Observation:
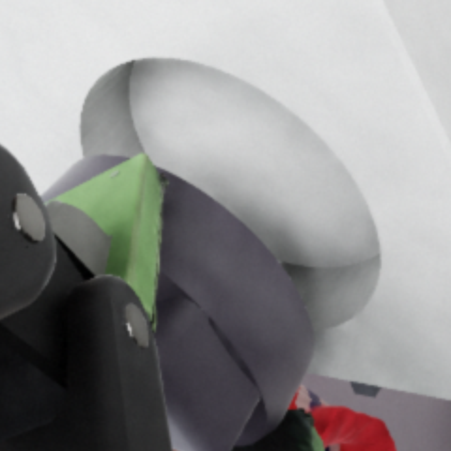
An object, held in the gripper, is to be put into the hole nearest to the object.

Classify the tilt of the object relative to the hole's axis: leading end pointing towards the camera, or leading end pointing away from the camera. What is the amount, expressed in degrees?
3 degrees towards

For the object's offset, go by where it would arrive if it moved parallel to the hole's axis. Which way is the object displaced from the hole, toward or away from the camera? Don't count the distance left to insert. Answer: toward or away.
away

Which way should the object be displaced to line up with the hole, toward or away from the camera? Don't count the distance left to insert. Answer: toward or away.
toward
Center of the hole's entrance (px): (209, 203)
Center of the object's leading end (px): (175, 270)
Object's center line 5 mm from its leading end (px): (161, 288)
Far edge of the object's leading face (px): (138, 315)
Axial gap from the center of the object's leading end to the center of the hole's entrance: 0.31 cm
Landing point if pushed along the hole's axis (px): (182, 260)
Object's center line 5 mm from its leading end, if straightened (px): (161, 287)
